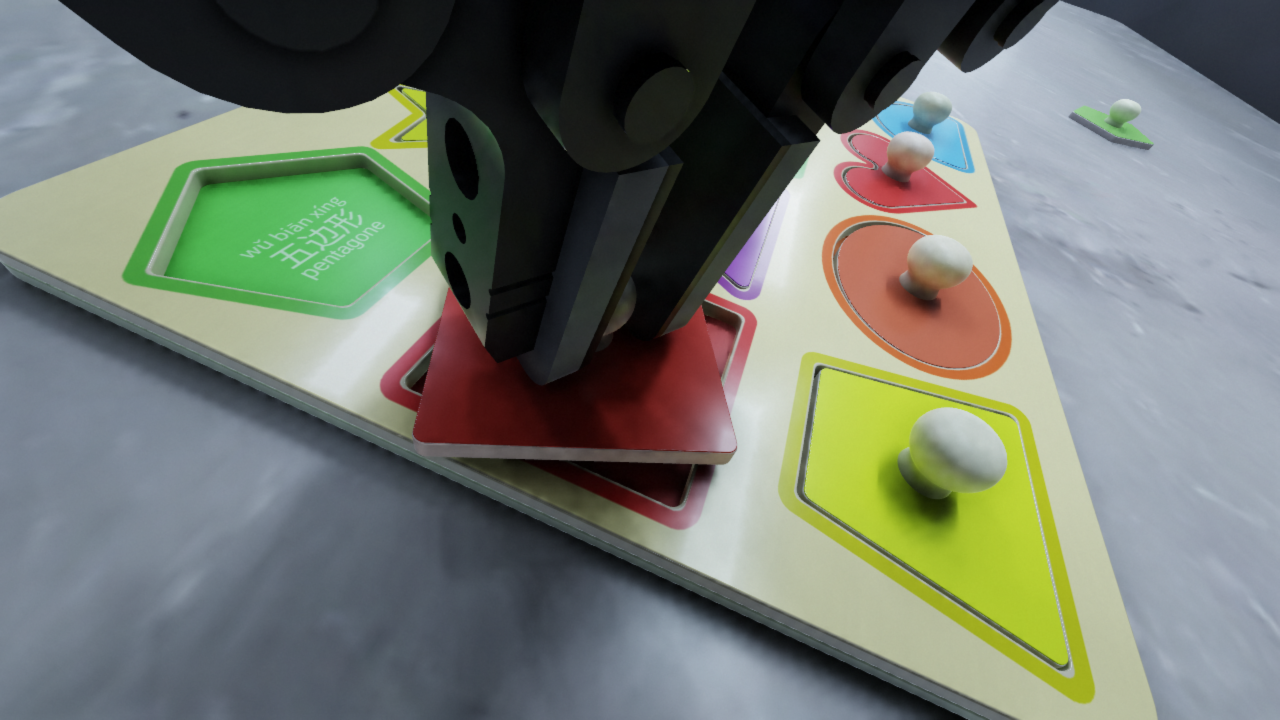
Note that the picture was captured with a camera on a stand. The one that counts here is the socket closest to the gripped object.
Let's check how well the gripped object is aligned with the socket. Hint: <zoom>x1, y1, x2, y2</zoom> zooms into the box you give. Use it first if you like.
<zoom>90, 30, 780, 720</zoom>
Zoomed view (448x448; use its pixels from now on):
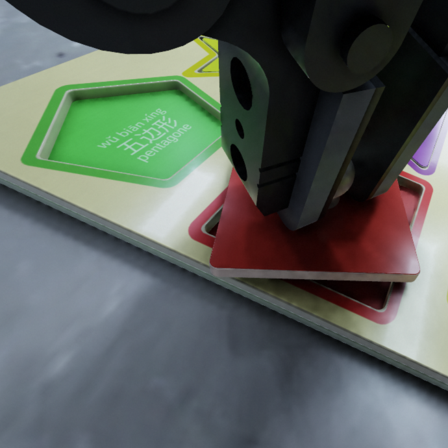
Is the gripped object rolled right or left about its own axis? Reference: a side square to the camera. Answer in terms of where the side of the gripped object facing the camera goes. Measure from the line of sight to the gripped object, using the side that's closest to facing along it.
right
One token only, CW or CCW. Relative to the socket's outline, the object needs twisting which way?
CW
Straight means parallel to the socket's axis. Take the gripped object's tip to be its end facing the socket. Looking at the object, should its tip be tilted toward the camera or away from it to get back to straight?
away
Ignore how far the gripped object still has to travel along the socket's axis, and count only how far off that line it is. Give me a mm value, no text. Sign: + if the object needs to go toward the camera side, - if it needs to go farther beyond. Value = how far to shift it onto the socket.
-2.8
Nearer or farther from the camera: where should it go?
farther
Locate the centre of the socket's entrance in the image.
x=330, y=204
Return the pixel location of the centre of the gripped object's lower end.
x=319, y=204
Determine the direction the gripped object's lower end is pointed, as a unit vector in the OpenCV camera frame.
[-0.21, 0.66, 0.72]
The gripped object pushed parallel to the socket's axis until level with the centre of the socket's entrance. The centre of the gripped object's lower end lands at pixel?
x=317, y=210
